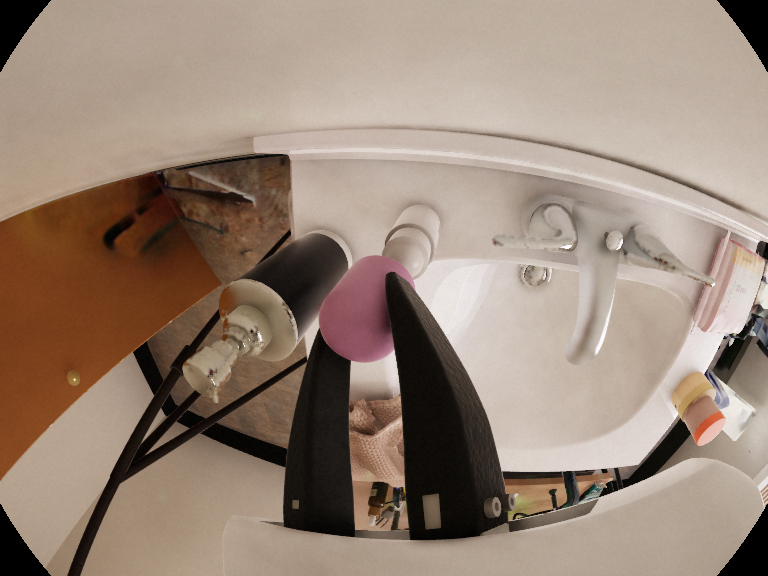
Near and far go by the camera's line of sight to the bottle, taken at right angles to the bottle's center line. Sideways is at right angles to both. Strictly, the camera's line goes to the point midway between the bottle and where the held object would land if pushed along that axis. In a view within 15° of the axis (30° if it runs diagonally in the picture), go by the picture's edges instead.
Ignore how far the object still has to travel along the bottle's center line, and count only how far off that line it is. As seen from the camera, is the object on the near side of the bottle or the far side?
far
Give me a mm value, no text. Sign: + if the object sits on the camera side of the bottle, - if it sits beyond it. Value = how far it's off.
-2
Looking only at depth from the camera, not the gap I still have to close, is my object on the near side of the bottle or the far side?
It's on the far side.
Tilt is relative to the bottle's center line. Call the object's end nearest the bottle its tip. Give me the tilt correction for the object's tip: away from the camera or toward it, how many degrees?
Away from the camera, 4.6°
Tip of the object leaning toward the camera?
Yes
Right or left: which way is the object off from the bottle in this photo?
It's off to the left.
